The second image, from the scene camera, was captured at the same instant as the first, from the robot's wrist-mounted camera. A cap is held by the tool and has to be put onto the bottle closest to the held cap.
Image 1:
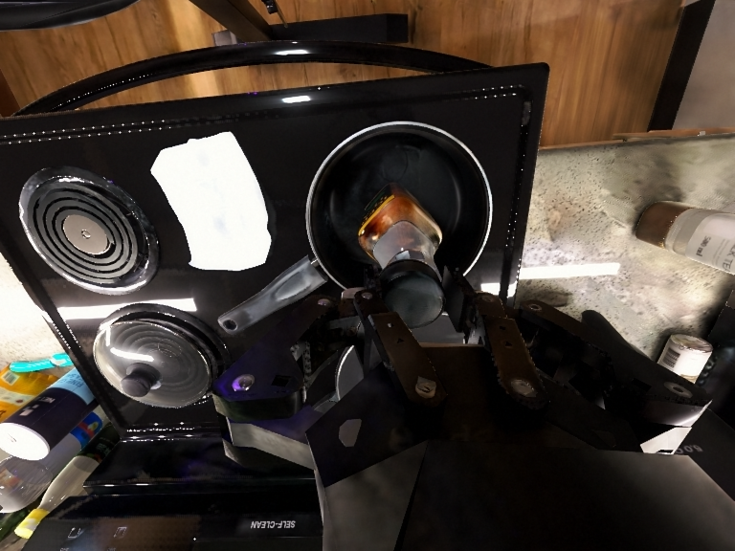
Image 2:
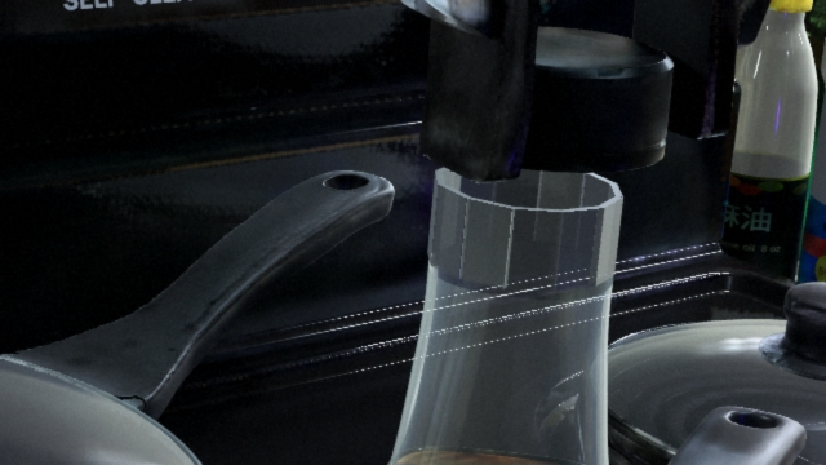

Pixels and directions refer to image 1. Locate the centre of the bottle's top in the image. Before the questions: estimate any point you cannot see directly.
(414, 283)
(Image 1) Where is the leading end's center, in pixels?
(408, 287)
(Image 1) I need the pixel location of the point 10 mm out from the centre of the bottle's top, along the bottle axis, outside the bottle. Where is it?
(416, 290)
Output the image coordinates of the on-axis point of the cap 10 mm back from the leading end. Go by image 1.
(410, 294)
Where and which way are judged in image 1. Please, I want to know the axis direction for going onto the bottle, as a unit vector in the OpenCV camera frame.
[0.02, -0.42, 0.91]
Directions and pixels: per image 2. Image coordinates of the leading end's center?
(552, 151)
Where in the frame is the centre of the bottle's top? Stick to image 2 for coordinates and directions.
(528, 183)
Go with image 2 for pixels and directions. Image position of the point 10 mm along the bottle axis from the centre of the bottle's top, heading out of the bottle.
(534, 130)
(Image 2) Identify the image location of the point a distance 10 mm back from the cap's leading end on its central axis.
(557, 97)
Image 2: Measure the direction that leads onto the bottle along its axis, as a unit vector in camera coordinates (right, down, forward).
[-0.08, 0.95, 0.29]
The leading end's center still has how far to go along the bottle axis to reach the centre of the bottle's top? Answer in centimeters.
0.59 cm
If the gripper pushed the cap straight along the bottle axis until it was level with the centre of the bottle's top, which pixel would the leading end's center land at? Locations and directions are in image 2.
(549, 182)
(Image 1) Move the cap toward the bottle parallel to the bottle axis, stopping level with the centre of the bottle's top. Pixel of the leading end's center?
(407, 282)
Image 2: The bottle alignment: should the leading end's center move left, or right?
left
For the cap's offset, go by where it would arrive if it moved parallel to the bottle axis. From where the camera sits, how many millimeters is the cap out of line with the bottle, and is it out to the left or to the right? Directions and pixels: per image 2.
3.7 mm, to the right
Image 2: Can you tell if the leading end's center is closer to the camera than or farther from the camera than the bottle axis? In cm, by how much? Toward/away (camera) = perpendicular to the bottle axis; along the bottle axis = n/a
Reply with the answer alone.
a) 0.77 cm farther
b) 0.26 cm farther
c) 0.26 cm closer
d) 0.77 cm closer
b
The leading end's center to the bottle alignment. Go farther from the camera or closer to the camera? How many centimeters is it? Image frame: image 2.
0.26 cm closer
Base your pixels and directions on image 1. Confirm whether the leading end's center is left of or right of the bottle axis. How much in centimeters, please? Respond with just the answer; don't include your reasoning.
0.42 cm left
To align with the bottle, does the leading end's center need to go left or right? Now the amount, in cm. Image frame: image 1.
0.42 cm right
